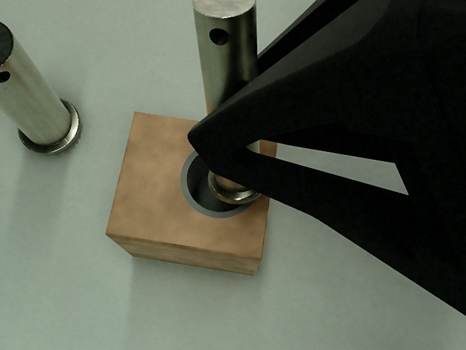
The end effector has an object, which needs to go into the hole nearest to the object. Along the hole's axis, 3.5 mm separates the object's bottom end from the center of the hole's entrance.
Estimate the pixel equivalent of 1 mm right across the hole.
3.2

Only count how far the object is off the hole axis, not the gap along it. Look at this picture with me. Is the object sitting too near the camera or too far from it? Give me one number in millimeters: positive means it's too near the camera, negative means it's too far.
+1.5 mm

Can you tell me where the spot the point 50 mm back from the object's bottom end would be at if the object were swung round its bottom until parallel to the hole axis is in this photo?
(244, 112)

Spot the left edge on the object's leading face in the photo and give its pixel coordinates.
(208, 181)

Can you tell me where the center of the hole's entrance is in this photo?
(220, 178)

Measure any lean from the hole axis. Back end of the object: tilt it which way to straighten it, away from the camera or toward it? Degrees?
Toward the camera, 21°

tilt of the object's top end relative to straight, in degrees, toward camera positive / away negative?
-21°

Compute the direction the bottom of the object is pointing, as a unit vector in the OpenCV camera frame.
[0.06, 0.62, 0.79]

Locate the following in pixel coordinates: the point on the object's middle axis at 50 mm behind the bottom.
(227, 48)

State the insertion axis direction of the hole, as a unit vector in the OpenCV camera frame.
[-0.02, 0.30, 0.95]

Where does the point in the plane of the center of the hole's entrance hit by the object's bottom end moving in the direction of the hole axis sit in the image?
(237, 183)

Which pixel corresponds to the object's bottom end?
(238, 180)

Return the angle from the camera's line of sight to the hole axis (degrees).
17°
